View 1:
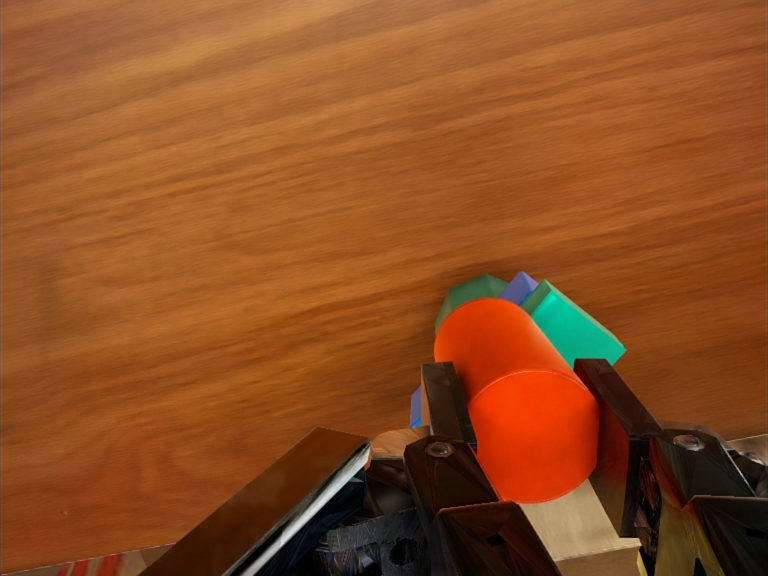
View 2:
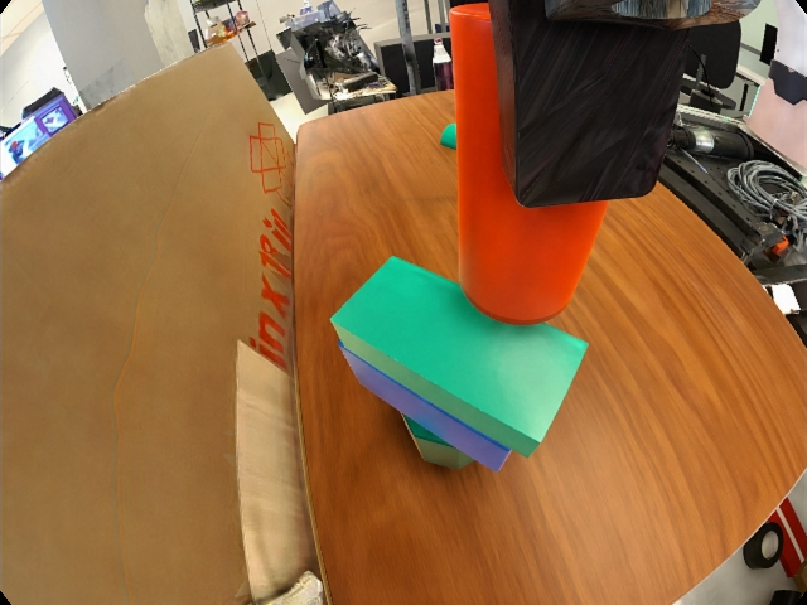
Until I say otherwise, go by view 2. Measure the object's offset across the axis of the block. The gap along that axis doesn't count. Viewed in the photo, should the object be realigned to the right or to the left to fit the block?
Left
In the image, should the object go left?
Yes
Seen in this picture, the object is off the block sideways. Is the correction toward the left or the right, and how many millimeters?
Toward the left, 14.2 mm
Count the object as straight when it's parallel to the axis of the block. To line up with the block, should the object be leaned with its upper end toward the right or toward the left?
Its upper end should be leaned toward the left.
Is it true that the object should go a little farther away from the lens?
No
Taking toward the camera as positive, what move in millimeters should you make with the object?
14.2 mm
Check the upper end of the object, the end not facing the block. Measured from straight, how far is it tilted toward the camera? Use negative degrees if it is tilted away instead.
3°
